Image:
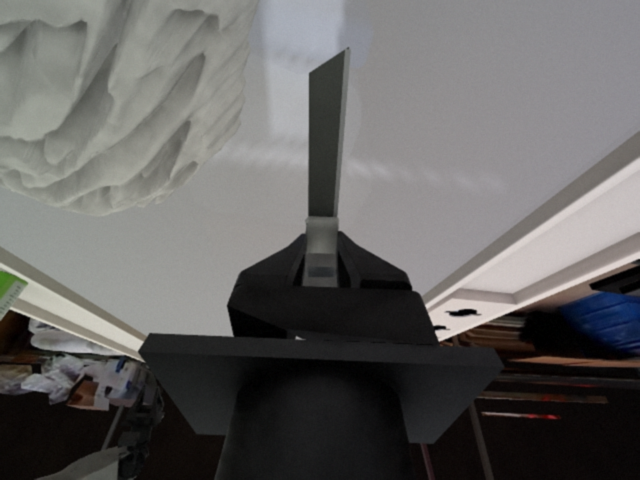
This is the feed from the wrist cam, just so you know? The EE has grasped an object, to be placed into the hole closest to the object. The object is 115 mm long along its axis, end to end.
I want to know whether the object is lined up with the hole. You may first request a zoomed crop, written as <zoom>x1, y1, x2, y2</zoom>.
<zoom>200, 100, 390, 290</zoom>
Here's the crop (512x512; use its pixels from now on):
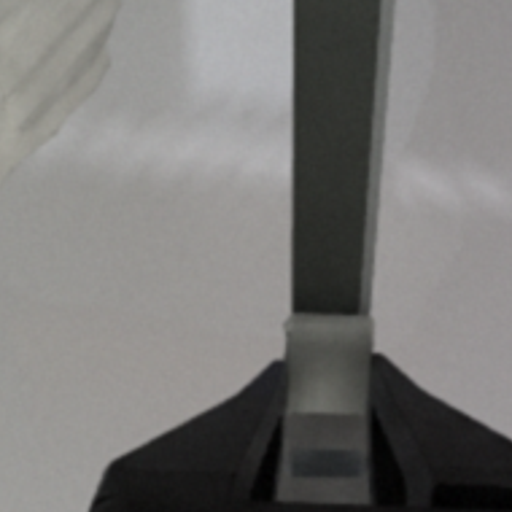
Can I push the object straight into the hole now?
Not yet. Swing the object's tail end 20° nearer to the camera, pivoting on its leading end. Then slide it straight in.
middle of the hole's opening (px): [325, 463]
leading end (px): [327, 412]
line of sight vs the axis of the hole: 28°
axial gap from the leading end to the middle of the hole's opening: 29.6 mm
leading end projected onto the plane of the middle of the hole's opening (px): [323, 465]
